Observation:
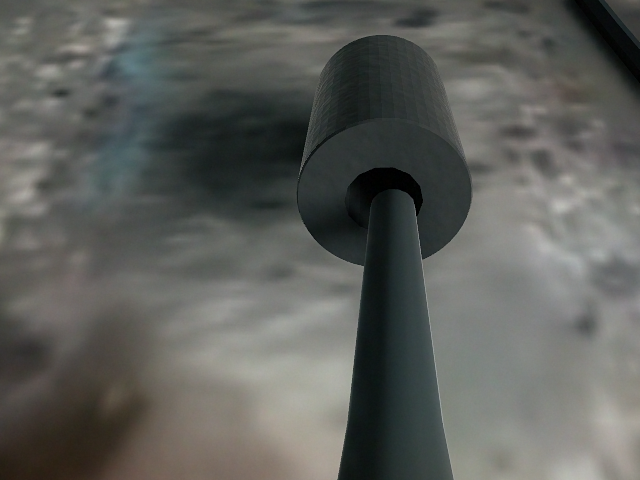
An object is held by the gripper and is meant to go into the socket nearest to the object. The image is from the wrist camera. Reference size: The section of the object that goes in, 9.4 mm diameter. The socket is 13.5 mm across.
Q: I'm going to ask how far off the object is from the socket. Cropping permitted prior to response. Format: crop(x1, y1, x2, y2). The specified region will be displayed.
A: crop(270, 100, 510, 340)
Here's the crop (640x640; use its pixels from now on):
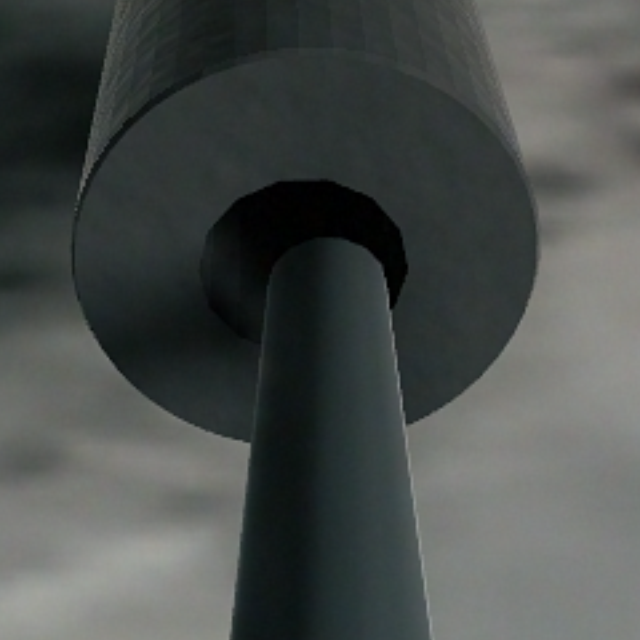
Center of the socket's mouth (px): [302, 269]
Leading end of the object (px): [327, 285]
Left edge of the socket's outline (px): [199, 276]
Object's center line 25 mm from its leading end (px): [330, 573]
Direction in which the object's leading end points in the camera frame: [0.09, -0.64, 0.76]
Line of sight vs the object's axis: 36 deg
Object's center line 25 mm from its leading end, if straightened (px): [345, 552]
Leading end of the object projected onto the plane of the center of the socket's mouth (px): [326, 274]
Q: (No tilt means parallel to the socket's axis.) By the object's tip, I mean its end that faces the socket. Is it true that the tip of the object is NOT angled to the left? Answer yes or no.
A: yes
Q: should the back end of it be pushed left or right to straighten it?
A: right
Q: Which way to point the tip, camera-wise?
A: Away from the camera.
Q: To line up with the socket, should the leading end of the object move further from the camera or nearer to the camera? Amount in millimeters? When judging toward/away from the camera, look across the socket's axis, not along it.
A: Nearer, 0.5 mm
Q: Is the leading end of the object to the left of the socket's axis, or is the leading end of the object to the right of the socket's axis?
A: Right
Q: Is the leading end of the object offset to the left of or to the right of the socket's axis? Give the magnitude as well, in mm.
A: Right, 1.5 mm
